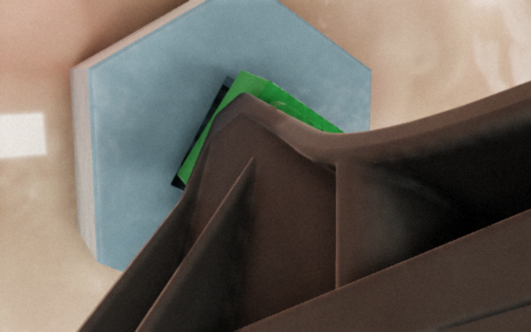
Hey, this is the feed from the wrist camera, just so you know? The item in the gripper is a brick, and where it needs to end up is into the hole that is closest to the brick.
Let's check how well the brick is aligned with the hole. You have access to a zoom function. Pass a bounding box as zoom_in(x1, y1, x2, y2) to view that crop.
zoom_in(110, 0, 400, 290)
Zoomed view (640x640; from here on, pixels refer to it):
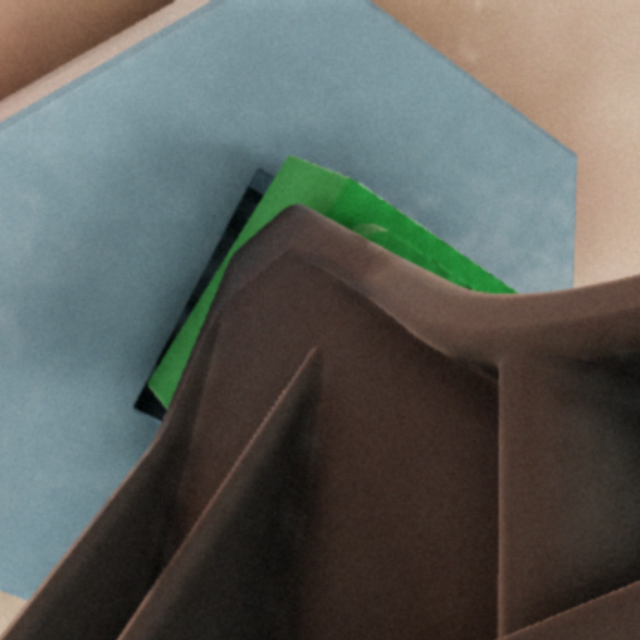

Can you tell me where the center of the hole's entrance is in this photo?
[304, 348]

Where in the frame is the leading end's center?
[322, 332]

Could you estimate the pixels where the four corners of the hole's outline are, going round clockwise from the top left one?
[258, 166], [458, 292], [346, 515], [131, 410]

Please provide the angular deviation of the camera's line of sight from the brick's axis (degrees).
26 deg

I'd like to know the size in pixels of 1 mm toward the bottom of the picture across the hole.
8.0

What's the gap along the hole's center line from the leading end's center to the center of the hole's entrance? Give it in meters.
0.0032 m

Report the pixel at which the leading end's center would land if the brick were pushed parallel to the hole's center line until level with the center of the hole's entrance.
[311, 329]

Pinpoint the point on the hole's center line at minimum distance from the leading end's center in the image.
[314, 351]

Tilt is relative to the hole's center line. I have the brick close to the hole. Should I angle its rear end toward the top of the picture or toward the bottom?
Top

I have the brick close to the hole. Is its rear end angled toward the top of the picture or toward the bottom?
Bottom

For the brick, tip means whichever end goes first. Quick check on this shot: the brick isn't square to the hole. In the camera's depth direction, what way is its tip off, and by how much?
Away from the camera, 2°

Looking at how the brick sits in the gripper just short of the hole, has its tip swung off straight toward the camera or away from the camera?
Its tip has swung 2° away from the camera.

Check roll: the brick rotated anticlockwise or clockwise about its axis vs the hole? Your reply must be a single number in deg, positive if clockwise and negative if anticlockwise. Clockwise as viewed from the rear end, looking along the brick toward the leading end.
1

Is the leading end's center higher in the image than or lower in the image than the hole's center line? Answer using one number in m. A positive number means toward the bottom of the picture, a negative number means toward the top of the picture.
-0.0025

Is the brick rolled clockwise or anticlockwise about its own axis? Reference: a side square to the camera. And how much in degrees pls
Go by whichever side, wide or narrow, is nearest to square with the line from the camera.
anticlockwise, 4 deg

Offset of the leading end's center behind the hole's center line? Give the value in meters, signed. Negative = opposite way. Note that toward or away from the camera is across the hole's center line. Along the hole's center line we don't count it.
0.0002
